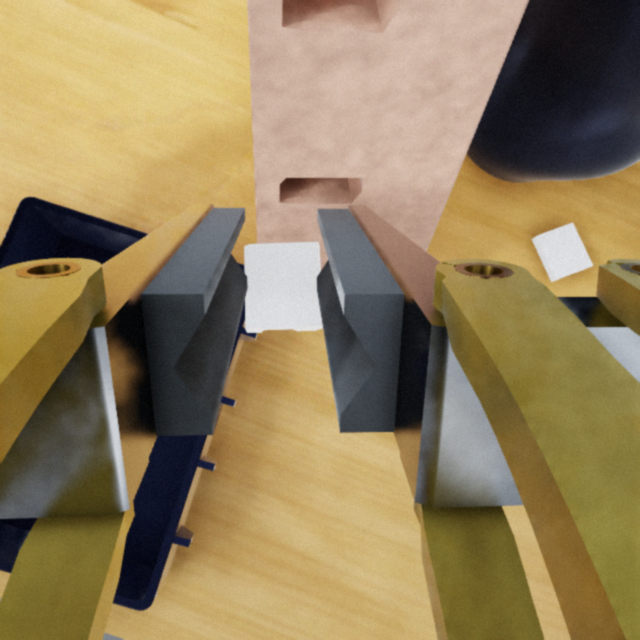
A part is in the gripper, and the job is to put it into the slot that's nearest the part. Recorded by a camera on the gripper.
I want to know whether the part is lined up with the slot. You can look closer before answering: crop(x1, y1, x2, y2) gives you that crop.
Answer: crop(150, 120, 410, 380)
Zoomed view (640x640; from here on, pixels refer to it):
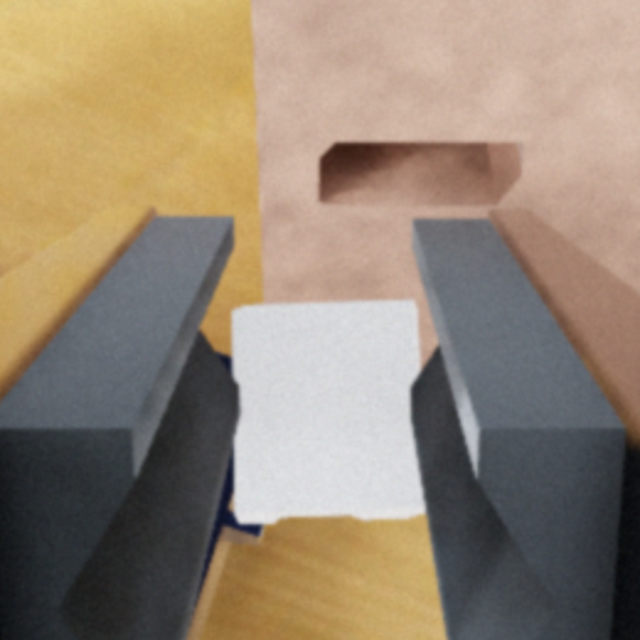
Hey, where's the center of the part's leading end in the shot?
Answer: (325, 312)
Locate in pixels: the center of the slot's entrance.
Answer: (421, 175)
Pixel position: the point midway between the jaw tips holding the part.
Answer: (324, 321)
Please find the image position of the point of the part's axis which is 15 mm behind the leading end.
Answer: (329, 449)
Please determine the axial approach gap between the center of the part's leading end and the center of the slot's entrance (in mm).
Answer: 23.3 mm
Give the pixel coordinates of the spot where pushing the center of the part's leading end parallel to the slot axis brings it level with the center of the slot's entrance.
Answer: (317, 150)
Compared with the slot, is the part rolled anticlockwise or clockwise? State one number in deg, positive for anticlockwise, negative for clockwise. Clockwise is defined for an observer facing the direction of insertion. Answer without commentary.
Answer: 4
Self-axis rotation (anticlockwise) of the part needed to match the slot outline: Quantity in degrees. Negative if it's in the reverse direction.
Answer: -4
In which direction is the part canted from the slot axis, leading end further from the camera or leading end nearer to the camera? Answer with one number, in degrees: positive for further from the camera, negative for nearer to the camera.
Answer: -17
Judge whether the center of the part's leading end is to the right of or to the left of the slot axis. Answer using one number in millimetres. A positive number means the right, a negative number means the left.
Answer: -11.9
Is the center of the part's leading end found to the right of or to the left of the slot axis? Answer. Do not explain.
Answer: Left
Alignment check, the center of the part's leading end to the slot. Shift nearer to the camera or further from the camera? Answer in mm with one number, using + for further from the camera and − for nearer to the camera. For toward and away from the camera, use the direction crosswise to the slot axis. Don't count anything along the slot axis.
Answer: 5.2
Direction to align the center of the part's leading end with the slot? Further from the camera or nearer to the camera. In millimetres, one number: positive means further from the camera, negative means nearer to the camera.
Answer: 5.2
